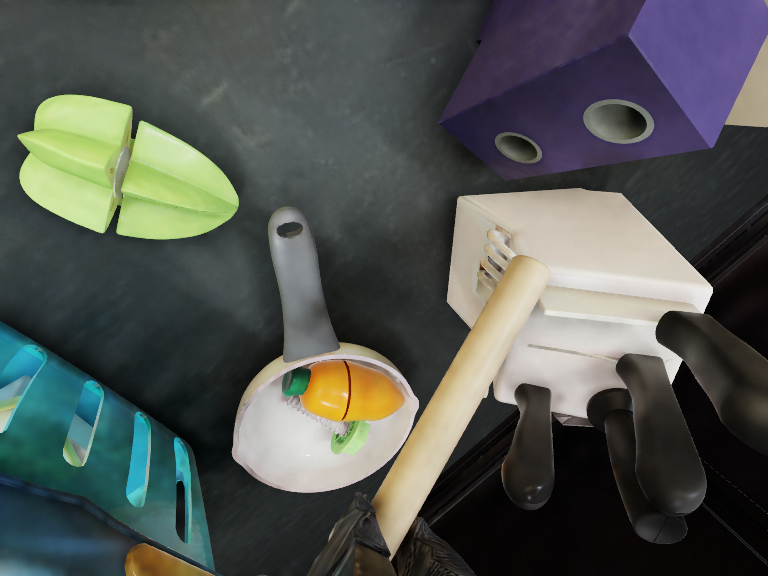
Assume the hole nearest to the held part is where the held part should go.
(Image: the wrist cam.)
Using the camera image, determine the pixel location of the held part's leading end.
(533, 264)
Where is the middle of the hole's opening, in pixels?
(617, 122)
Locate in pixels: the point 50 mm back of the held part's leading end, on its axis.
(464, 386)
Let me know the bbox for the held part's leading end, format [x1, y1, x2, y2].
[514, 253, 553, 274]
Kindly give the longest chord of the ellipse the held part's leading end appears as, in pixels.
43 px
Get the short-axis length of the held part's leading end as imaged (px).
13 px
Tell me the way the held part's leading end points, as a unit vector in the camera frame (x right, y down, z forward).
[0.51, -0.85, 0.10]
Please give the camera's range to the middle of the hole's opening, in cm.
17.0 cm
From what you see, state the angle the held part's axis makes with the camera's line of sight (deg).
71.3°
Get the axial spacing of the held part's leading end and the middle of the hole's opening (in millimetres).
57 mm
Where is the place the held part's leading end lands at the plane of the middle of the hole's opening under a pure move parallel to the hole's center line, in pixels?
(601, 129)
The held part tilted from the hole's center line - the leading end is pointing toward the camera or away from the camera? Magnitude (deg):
away, 2.5°
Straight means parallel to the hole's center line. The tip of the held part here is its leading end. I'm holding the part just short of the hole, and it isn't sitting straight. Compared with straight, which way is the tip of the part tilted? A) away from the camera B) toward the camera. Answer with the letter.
A
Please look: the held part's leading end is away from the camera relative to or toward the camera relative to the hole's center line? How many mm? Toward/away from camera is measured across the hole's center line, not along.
away, 6 mm
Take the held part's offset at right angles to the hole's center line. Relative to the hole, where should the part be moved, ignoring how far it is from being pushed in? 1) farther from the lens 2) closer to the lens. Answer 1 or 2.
2
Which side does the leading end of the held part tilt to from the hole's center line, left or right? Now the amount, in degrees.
right, 2.2°
